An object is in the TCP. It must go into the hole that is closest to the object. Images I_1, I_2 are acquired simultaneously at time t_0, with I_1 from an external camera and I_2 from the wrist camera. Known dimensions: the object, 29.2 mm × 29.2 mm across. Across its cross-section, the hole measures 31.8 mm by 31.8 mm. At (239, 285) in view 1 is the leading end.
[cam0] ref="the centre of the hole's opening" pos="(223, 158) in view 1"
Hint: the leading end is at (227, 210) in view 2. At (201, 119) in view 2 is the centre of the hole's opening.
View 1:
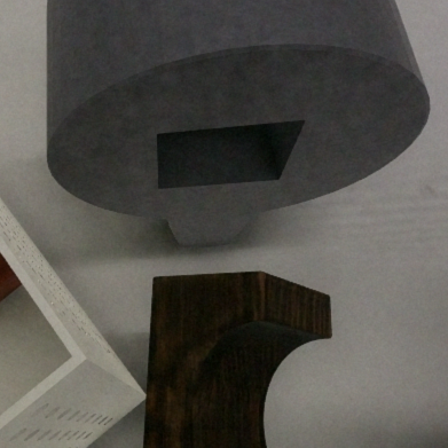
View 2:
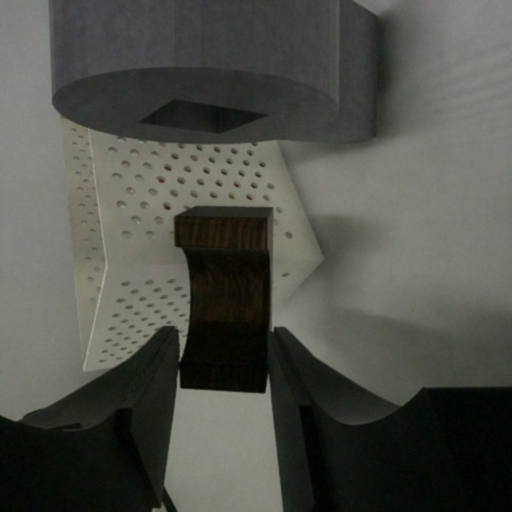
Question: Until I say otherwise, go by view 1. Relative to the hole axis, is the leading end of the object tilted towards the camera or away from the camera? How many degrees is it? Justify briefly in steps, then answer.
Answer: If it were straight, the object would be seen about 77° from end-on
It's seen about 81° from end-on
Its tail end leans 81 - 77 = 4° away from the camera, so its leading end points towards the camera
So: 4° towards

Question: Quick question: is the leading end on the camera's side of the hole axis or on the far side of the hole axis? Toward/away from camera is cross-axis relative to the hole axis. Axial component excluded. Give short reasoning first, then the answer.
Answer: View 1: leading end at (239, 285), hole at (223, 158)
View 2: leading end at (227, 210), hole at (201, 119)
Let g be the gap along the axis, d the offset away from view 1's camera, and s the offset to the right in view 1
s ≈ -0.6 mm
In view 1 it looks 30.4 mm out along the axis: 0.9 g + 0.43 d = 30.4
In view 2 it looks 8.4 mm across the axis (right is positive): 0.95 d + 0.31 s = 8.4
Solving: g = 29.5 mm, d = 9.0 mm
So: far side

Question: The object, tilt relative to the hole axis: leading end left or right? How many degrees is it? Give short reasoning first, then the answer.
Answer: Leading end at (239, 285)
30 mm back along its center line: (238, 421)
If it were straight, that would be at (260, 423)
The difference has a component of 21.8 px left
At about 4.84 px/mm, that's 21.8 / 4.84 = 4.5 mm
Its tail end leans asin(4.5 / 30) = 9° that way, so its leading end points right
So: 9° right

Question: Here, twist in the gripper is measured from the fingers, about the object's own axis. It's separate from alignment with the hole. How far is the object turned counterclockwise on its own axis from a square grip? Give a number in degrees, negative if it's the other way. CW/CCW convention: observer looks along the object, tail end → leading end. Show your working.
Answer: Across its leading end, its midline runs from (189, 286) to (299, 283)
Square in the fingers, that would run from (184, 285) to (303, 285)
So it's rolled about 9° counterclockwise
So: 9
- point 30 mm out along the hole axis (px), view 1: (241, 278)
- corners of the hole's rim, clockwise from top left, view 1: (156, 133), (305, 119), (279, 179), (158, 189)
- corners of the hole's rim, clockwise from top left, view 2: (136, 122), (174, 98), (270, 114), (220, 133)
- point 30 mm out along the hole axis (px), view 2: (202, 212)
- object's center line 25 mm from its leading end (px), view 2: (228, 282)
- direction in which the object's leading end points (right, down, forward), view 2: [0.01, -0.97, -0.23]
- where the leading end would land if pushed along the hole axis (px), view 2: (226, 122)
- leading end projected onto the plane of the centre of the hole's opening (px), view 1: (222, 173)

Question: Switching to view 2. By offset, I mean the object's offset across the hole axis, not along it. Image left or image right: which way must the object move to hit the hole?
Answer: Image left
